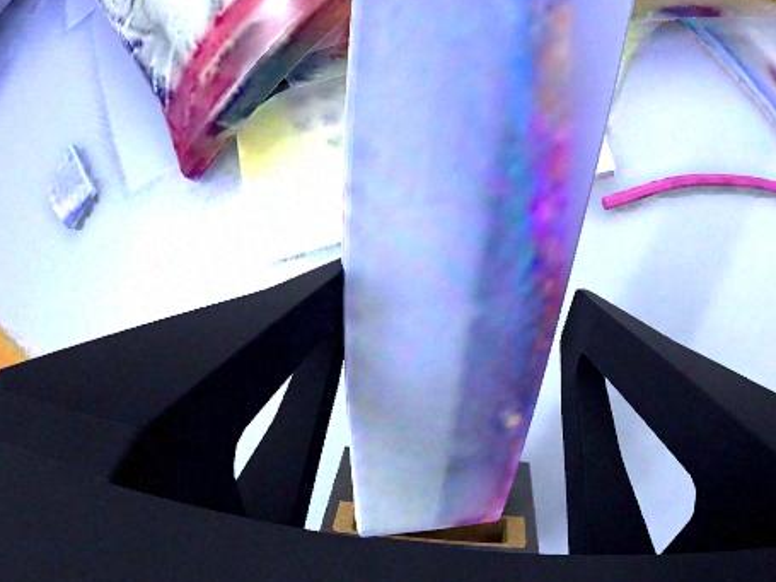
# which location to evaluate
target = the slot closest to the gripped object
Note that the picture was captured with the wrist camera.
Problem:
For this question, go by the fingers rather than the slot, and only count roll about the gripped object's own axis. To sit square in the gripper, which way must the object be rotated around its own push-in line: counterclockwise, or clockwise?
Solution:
It must be rotated clockwise, by 15.6 degrees.
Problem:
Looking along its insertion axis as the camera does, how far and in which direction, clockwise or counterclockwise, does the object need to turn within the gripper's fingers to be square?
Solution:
It needs to turn 15.6° clockwise in the fingers.
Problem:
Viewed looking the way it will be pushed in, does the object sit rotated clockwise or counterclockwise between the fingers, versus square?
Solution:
counterclockwise
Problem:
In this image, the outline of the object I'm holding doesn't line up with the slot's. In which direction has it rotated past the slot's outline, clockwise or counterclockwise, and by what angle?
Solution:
Counterclockwise, 17.2°.
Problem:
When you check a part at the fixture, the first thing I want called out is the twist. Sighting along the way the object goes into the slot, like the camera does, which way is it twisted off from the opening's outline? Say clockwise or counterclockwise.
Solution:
counterclockwise
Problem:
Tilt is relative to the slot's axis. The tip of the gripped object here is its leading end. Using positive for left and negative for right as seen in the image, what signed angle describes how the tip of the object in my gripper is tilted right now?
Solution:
3.8°
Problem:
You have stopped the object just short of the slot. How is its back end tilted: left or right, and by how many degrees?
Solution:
Right, 3.8°
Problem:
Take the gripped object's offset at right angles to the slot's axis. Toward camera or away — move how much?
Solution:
3.0 mm away from the camera.
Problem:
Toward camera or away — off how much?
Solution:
3.0 mm toward the camera.
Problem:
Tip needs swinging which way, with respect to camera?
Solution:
Toward the camera.
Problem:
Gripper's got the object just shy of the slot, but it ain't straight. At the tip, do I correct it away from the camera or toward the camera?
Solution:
Toward
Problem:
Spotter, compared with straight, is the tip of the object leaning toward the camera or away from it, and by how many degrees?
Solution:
Away from the camera, 5.3°
